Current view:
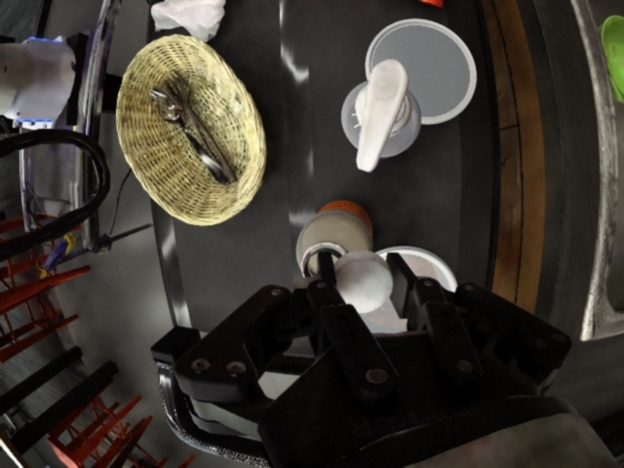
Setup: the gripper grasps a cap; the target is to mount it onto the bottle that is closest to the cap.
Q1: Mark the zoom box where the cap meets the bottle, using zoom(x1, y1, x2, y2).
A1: zoom(250, 180, 470, 400)
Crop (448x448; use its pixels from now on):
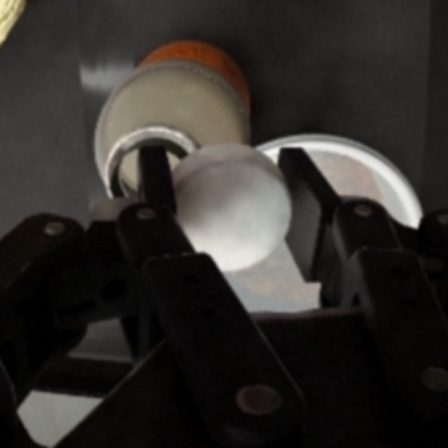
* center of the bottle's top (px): (157, 180)
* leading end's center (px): (224, 201)
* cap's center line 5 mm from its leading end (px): (226, 211)
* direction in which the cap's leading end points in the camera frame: [0.02, -0.40, 0.92]
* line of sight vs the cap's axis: 33 degrees
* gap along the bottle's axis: 31 mm
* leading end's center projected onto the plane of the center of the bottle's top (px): (228, 165)
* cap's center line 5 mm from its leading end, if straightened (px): (223, 208)
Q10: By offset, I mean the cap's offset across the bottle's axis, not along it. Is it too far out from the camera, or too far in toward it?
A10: Too far in toward the camera, 11 mm.
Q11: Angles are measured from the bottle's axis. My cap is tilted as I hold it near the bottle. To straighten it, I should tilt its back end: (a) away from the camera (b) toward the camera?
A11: b
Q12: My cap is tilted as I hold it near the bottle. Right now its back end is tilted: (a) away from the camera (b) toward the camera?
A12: a
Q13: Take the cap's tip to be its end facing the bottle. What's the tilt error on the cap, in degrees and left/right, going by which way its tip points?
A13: 12° left
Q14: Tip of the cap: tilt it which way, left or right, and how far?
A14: 12° to the right
